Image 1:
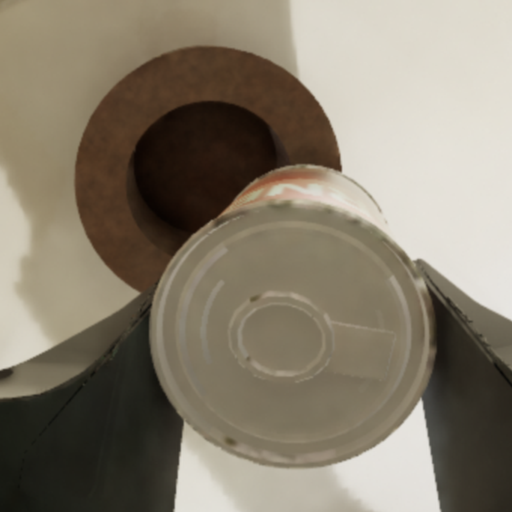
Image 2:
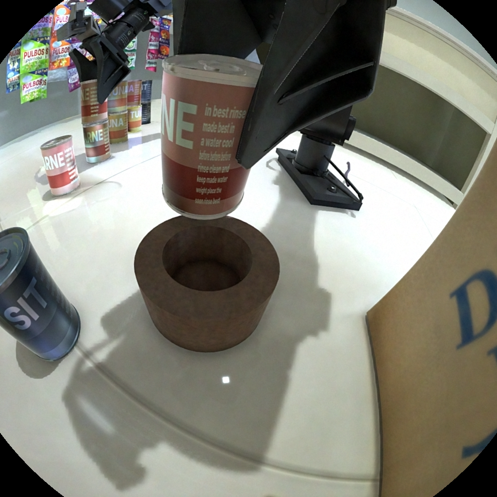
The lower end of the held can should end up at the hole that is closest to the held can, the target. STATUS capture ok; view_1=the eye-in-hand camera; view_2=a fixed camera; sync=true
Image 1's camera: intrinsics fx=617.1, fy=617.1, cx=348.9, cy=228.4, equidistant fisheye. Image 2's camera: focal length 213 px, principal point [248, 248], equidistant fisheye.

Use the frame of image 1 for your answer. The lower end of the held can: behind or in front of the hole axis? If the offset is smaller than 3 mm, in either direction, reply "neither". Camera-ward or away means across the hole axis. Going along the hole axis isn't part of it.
behind
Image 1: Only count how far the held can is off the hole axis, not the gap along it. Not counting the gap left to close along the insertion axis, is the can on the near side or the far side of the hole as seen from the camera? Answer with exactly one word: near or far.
far
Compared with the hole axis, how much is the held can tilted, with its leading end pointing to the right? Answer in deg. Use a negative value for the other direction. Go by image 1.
9.2
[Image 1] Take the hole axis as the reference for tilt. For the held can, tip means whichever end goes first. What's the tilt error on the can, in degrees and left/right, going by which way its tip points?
9.2° right
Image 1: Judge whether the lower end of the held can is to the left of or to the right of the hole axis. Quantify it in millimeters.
right, 20.0 mm
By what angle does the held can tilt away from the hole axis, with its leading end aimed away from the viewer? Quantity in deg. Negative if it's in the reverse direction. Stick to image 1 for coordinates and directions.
11.8
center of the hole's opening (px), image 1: [209, 185]
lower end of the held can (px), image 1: [304, 251]
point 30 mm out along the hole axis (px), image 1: [214, 209]
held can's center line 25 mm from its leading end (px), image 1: [302, 271]
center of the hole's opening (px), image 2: [207, 253]
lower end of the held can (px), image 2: [203, 188]
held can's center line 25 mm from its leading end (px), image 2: [206, 156]
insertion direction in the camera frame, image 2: [-0.17, 0.72, 0.67]
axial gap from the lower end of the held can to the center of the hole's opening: 28.8 mm
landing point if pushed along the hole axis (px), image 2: [201, 223]
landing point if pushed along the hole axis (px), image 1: [288, 224]
